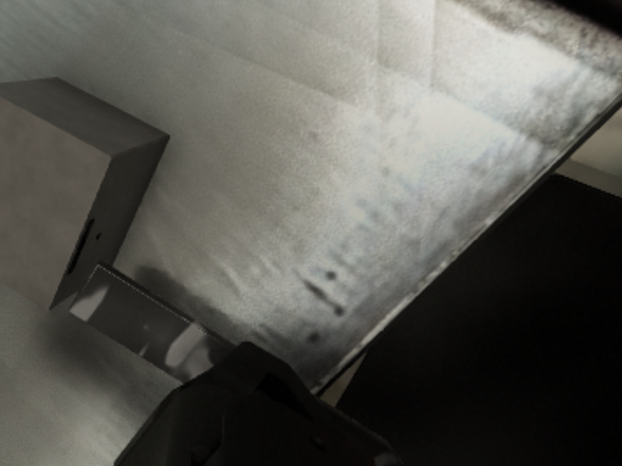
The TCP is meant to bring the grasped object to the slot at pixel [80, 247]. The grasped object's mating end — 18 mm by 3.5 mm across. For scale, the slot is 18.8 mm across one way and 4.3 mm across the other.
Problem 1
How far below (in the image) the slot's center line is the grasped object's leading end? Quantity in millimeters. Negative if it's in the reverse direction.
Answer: +8.7
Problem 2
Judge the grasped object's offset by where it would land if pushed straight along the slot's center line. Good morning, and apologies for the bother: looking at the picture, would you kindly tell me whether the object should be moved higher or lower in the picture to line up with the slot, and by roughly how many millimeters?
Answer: Higher, by 8.7 mm
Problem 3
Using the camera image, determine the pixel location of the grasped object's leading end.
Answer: (83, 285)
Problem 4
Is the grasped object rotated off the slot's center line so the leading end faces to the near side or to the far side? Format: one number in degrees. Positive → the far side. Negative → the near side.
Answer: -15
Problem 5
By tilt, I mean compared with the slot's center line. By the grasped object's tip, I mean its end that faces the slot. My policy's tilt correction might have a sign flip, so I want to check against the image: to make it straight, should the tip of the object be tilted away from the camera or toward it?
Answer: The tip should be tilted away from the camera.
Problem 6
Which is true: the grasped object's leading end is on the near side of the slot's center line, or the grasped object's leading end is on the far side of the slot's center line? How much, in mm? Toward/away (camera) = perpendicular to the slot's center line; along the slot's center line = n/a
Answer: 4.5 mm to the near side
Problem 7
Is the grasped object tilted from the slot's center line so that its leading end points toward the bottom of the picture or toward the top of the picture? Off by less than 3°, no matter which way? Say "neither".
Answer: neither
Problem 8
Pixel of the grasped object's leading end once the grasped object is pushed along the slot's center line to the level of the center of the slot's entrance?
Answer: (60, 271)
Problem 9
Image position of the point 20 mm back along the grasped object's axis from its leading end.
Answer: (145, 324)
